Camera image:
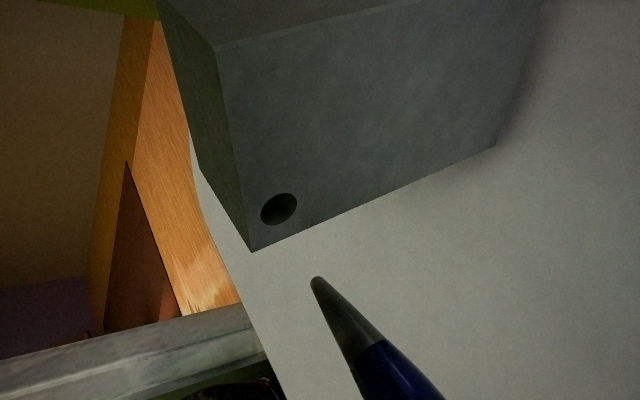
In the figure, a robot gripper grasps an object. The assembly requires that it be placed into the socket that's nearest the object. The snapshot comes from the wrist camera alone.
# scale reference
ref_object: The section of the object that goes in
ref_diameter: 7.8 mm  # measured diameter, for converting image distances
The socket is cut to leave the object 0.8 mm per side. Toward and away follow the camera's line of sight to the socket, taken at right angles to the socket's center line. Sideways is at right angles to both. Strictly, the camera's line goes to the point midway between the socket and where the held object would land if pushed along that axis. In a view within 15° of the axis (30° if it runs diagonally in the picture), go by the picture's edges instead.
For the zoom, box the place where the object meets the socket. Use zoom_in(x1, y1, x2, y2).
zoom_in(160, 140, 420, 400)
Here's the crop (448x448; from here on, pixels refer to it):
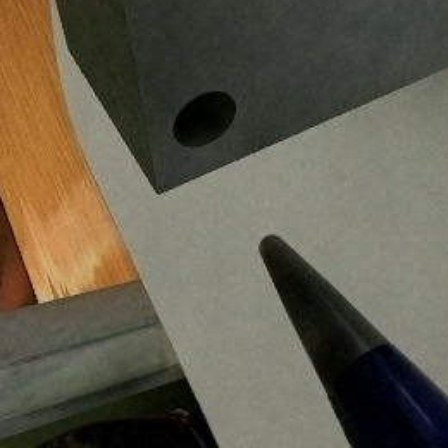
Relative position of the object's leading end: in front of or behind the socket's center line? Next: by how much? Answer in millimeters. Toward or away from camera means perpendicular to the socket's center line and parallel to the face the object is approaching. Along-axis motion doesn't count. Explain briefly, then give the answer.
Leading end at (267, 241), socket at (205, 120)
Gap along the axis ≈ 20.0 mm
Pushed straight in, it lands at (192, 135)
Its miss has a component of 5.1 px away from the viewer
Scale that way ≈ 4.9 px/mm
Offset = 5.1 / 4.9 = 1.0 mm
Answer: 1.0 mm behind
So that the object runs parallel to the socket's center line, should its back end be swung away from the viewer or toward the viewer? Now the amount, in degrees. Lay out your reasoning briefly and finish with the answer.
If it were straight, the object would be seen about 59° from end-on
It's seen about 60° from end-on
Its back end leans 60 - 59 = 1° away from the viewer, so its leading end points toward the viewer
Answer: 1° toward
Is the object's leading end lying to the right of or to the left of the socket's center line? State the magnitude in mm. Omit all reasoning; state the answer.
2.6 mm left
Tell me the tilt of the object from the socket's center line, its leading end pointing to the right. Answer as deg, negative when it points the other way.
0
